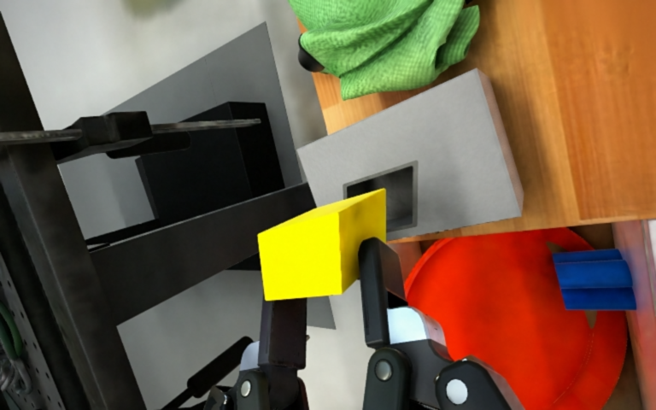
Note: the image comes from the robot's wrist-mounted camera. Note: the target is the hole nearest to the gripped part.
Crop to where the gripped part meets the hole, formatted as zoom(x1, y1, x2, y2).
zoom(260, 110, 470, 320)
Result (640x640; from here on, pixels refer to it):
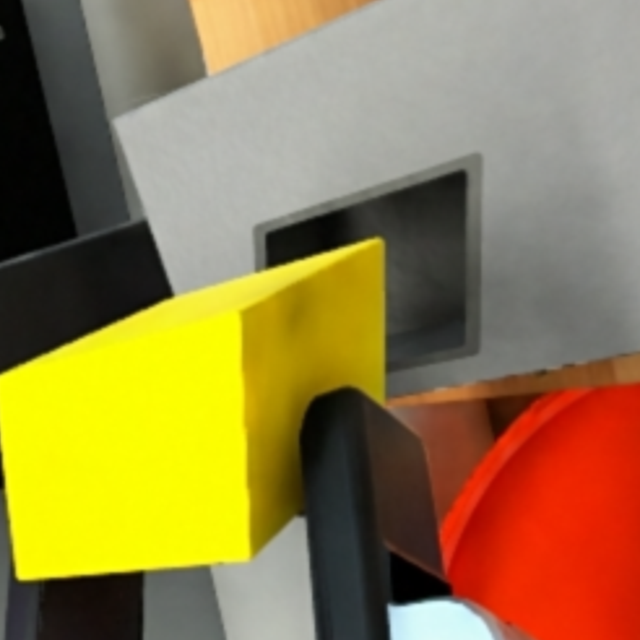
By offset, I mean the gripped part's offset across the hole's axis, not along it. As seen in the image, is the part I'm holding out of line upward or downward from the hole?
downward
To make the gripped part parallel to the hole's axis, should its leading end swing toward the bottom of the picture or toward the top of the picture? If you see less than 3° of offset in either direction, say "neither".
neither
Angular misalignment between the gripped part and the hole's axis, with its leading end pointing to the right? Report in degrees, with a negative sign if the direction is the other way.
0.0
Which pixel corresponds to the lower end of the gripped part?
[272, 361]
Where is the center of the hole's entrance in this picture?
[360, 287]
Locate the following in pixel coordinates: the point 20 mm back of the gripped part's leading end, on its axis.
[203, 406]
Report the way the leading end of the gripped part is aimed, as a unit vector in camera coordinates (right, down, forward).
[0.52, -0.24, 0.82]
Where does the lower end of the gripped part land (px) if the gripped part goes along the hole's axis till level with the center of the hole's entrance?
[357, 305]
